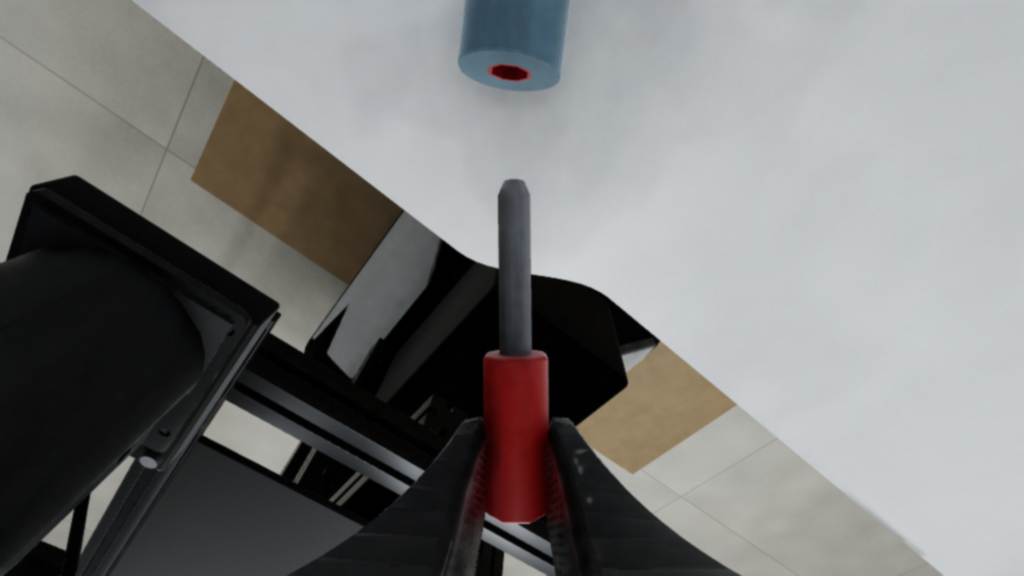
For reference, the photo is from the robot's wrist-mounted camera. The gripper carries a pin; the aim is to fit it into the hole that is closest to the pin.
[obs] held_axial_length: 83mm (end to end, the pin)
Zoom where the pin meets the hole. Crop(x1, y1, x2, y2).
crop(380, 20, 670, 310)
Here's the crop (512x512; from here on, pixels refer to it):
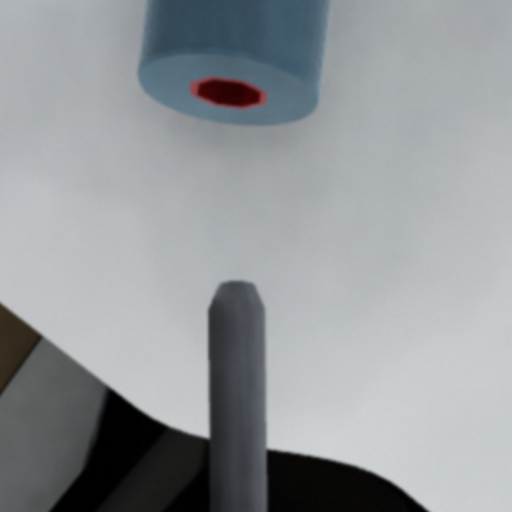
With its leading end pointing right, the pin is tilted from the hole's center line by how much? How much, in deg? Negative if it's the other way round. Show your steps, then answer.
Leading end at [236, 283]
30 mm back along its center line: [238, 495]
If it were straight, that would be at [211, 492]
The difference has a component of 26.9 px right
At about 6.95 px/mm, that's 26.9 / 6.95 = 3.9 mm
Its rear end leans asin(3.9 / 30) = 7° that way, so its leading end points left
Answer: -7
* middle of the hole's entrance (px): [228, 93]
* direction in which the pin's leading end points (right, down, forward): [-0.01, -1.00, -0.03]
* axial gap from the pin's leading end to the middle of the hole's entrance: 25.4 mm
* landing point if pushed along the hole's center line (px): [259, 97]
